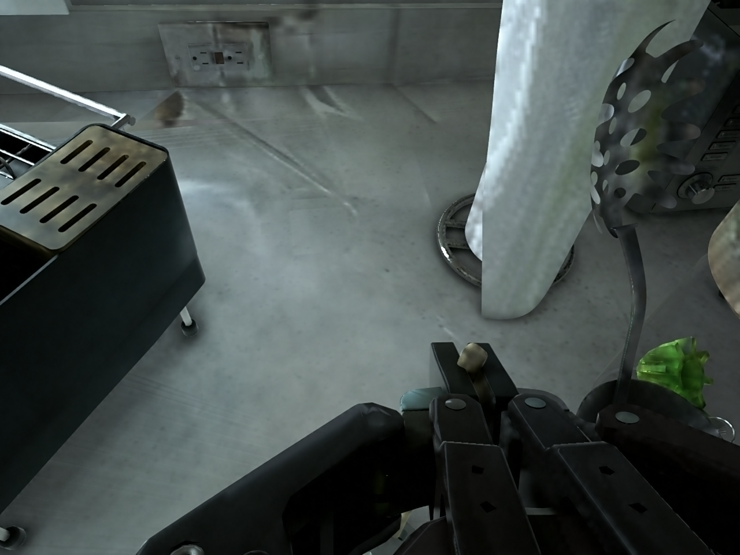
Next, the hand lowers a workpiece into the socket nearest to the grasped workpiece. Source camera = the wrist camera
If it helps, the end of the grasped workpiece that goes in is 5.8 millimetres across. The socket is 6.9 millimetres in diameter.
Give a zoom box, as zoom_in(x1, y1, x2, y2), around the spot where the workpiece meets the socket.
zoom_in(340, 455, 440, 555)
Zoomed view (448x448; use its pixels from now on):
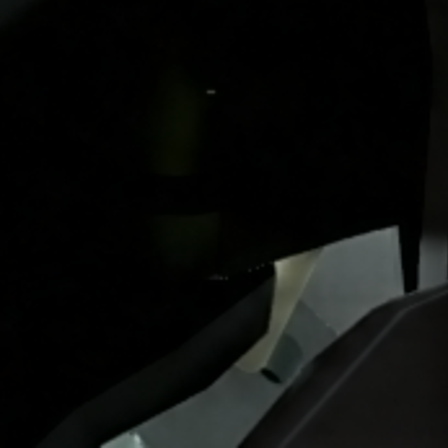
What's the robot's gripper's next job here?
Move the workpiece 5.1 mm right. Then guide it straight in.
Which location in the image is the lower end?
(248, 352)
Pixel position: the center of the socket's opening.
(279, 357)
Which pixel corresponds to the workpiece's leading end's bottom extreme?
(249, 374)
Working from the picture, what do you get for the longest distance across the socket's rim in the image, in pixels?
53 px
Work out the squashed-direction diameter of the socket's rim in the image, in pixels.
47 px
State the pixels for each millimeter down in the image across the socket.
7.6
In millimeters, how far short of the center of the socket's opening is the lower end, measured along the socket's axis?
Unclear when looking along the axis: probably 0 to 24 mm. A side view would settle it.
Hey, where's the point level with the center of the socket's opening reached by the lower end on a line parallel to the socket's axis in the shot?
(245, 360)
